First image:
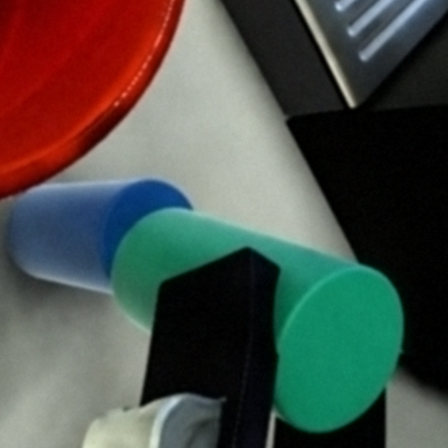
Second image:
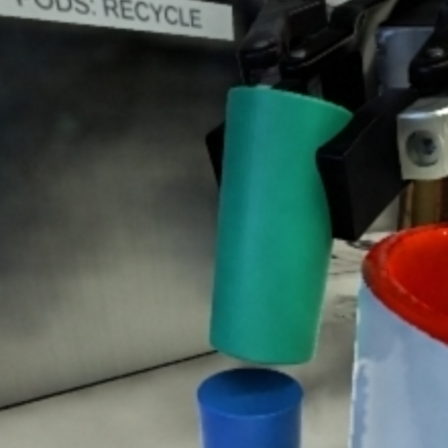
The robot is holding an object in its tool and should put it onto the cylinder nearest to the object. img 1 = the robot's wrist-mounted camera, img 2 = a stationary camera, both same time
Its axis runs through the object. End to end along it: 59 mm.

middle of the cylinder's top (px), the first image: (153, 240)
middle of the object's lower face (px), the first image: (168, 269)
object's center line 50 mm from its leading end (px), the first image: (309, 338)
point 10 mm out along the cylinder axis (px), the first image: (177, 242)
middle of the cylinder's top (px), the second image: (250, 389)
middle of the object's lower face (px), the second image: (262, 349)
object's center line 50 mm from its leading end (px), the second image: (287, 146)
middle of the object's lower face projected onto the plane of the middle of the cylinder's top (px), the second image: (262, 379)
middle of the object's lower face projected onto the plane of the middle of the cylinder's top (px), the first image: (145, 266)
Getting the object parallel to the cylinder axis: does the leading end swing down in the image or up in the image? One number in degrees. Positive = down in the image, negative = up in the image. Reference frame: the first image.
10
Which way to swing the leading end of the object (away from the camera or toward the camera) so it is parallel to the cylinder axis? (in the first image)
toward
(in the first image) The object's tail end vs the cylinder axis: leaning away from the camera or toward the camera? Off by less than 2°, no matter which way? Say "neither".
toward
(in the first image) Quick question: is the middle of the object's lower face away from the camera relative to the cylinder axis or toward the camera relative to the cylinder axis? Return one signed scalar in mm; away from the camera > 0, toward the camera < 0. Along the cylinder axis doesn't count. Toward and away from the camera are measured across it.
-1.4
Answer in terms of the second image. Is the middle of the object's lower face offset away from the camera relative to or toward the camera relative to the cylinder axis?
away
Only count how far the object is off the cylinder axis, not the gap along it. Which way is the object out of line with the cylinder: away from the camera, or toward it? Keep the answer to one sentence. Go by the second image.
It is out of line away from the camera.
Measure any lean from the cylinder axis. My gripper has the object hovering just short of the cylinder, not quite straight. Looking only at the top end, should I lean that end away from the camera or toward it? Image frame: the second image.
Toward the camera.
